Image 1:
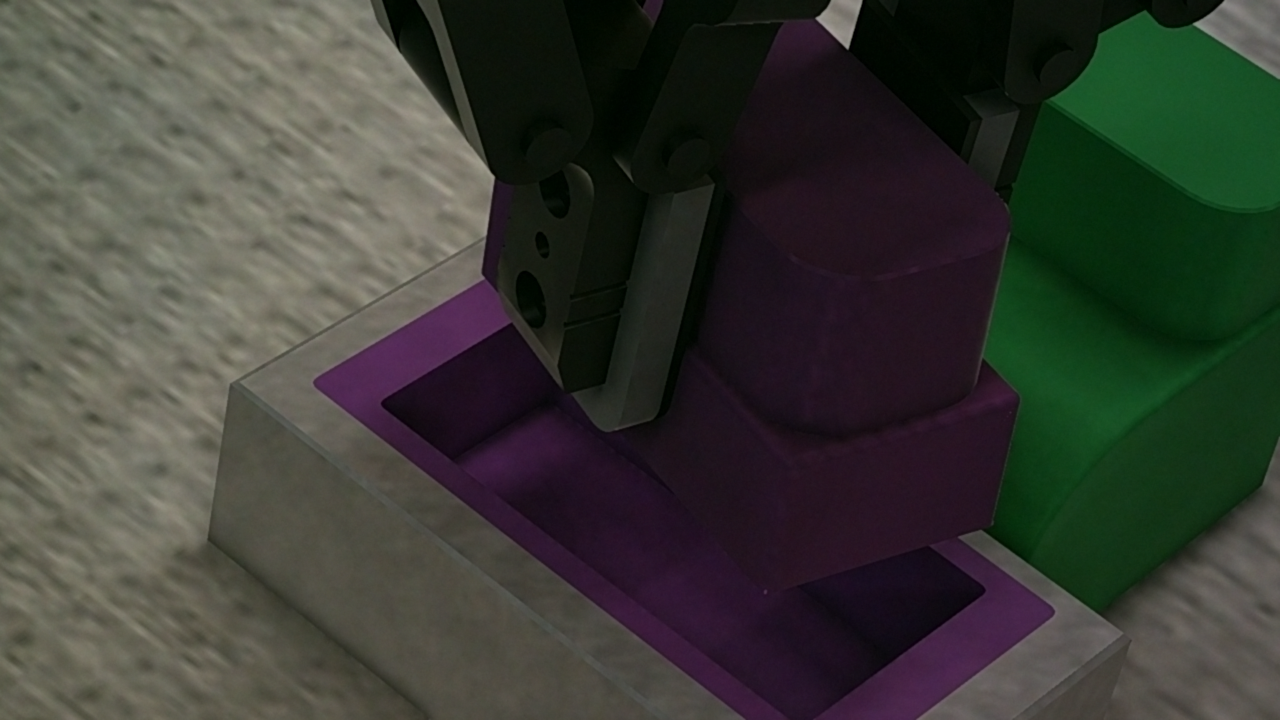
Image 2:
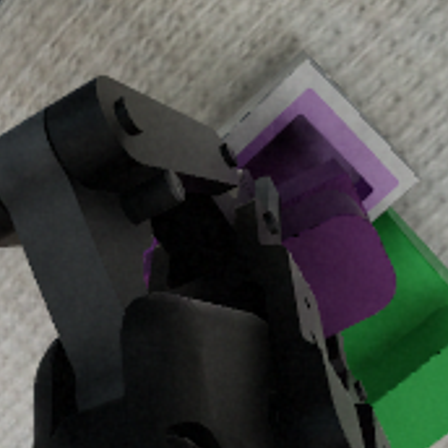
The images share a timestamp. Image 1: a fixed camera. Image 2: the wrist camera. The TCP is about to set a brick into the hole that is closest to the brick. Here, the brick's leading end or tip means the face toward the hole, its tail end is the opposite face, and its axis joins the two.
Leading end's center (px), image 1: (730, 395)
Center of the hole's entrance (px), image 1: (681, 496)
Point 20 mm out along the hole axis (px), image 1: (712, 369)
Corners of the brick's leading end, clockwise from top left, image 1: (477, 271), (700, 214), (996, 525), (763, 597)
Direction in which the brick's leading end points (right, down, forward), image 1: [-0.13, 0.79, 0.60]
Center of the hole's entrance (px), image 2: (262, 222)
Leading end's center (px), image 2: (262, 250)
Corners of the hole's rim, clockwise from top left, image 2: (152, 253), (300, 112), (375, 190), (227, 320)
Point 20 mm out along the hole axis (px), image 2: (261, 246)
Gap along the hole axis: 16.3 mm
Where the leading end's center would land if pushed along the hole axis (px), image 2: (262, 230)
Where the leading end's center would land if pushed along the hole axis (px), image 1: (704, 497)
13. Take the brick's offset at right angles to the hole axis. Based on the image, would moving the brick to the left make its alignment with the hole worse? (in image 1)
No
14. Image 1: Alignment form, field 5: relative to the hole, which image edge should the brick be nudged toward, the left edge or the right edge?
Left edge
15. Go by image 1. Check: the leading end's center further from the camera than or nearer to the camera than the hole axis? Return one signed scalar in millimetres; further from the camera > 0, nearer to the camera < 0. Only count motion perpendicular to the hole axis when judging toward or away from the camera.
+0.8
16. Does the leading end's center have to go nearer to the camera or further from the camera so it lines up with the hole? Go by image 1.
Nearer
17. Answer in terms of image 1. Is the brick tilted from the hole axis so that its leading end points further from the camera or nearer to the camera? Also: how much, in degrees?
Nearer, 4°
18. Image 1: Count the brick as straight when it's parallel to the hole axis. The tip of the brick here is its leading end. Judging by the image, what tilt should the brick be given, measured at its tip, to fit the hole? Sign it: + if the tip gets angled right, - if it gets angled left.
-3°
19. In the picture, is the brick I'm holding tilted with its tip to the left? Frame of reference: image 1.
No
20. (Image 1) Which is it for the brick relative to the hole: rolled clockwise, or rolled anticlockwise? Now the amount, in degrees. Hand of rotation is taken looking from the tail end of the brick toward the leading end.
Clockwise, 17°
